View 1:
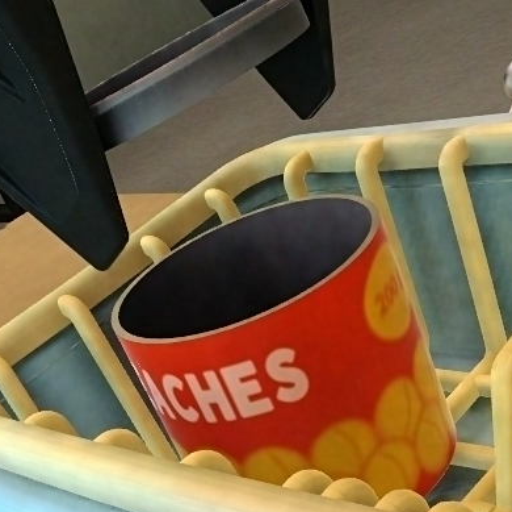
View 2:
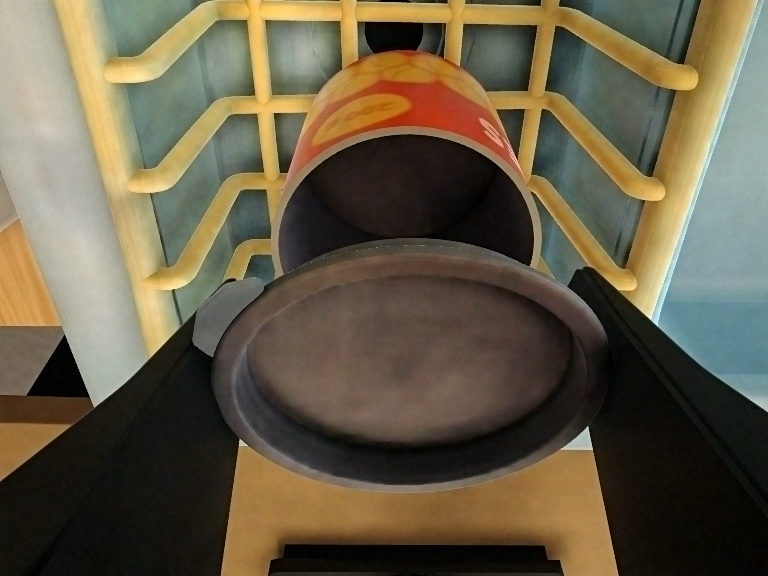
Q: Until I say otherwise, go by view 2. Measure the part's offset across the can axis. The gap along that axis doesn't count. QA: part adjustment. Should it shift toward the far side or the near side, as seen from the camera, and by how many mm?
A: Far side, 2.9 mm

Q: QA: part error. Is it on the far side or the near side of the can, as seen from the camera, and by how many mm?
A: Near side, 2.9 mm

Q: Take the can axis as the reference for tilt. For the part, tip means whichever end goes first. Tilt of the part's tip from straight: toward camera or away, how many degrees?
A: Toward, 8.5°

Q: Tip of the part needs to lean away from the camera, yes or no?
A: Yes
